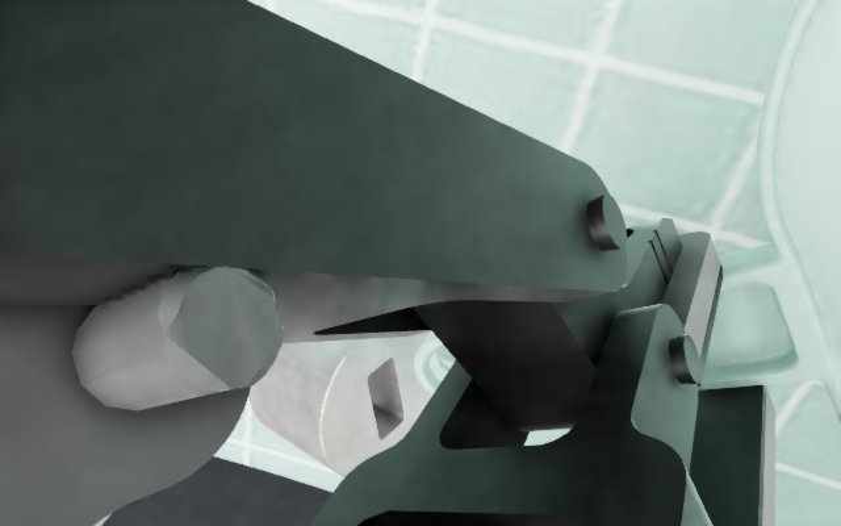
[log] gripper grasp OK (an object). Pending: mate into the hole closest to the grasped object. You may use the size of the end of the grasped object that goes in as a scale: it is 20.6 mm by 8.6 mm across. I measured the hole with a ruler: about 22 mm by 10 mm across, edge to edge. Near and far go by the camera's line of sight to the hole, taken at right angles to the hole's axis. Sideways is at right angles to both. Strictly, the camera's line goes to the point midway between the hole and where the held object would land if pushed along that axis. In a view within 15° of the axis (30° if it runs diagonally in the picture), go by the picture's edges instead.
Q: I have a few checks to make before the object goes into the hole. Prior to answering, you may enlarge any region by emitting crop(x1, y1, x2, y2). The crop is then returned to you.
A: crop(270, 180, 590, 500)
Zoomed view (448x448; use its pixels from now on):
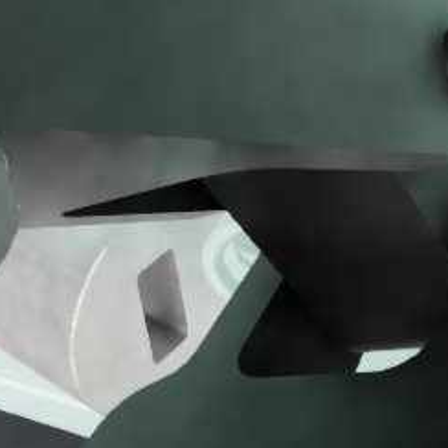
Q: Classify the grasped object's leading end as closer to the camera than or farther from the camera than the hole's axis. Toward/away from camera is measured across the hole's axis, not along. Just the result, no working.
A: Closer
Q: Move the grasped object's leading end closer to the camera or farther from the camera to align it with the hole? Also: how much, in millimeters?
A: Farther, 7.0 mm
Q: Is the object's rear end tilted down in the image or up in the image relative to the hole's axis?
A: Up
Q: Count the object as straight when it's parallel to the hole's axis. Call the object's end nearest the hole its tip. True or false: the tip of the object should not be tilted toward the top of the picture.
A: False
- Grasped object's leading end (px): (215, 266)
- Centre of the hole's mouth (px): (163, 307)
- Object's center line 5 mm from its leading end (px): (237, 262)
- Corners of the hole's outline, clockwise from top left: (135, 274), (173, 246), (189, 336), (154, 367)
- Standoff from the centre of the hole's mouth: 12.1 mm
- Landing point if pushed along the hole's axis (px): (166, 245)
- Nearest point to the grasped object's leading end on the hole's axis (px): (211, 331)
